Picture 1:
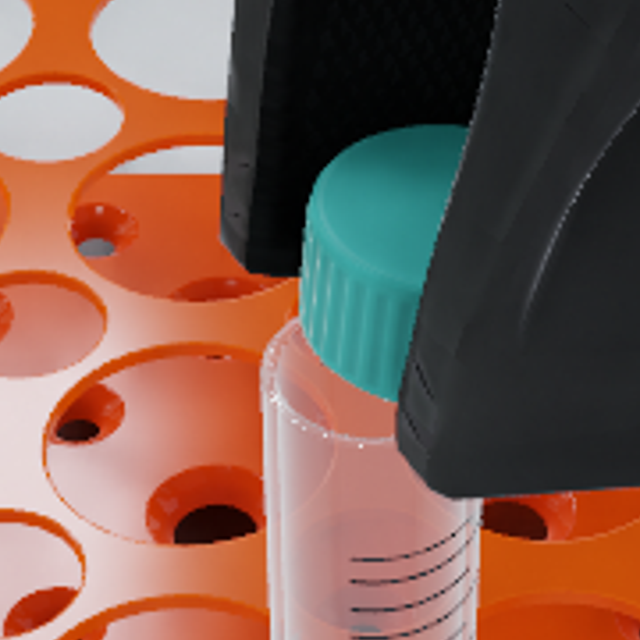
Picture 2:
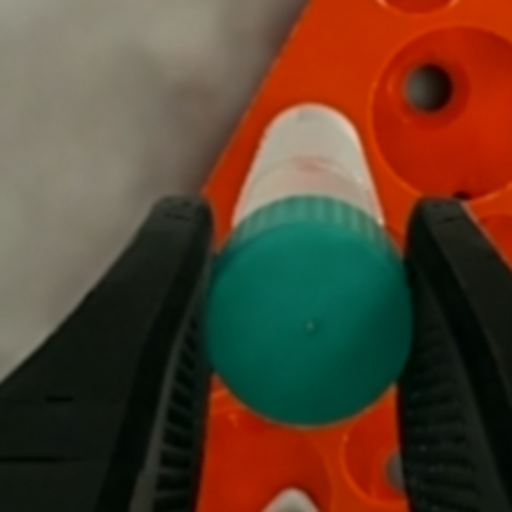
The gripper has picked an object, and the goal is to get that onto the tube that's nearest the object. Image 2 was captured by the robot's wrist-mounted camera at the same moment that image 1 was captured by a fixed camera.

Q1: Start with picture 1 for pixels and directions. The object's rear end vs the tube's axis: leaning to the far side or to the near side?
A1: far side

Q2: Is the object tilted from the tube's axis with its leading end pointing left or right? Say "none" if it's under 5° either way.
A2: none

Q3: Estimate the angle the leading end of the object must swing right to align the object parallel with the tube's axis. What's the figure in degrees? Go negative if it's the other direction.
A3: 3

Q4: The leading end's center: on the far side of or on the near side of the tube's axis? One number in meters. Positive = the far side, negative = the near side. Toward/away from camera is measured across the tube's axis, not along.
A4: 0.0032
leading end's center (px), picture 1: (443, 318)
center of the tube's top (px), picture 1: (374, 369)
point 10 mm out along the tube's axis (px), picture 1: (375, 267)
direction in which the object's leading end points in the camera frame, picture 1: [-0.13, 0.77, 0.62]
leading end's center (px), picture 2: (308, 291)
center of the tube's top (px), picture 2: (308, 231)
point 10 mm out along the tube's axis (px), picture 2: (307, 252)
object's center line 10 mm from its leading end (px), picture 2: (307, 325)
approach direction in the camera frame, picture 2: [-0.01, 0.00, 1.00]
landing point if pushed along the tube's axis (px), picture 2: (308, 285)
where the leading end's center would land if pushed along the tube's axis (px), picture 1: (442, 341)
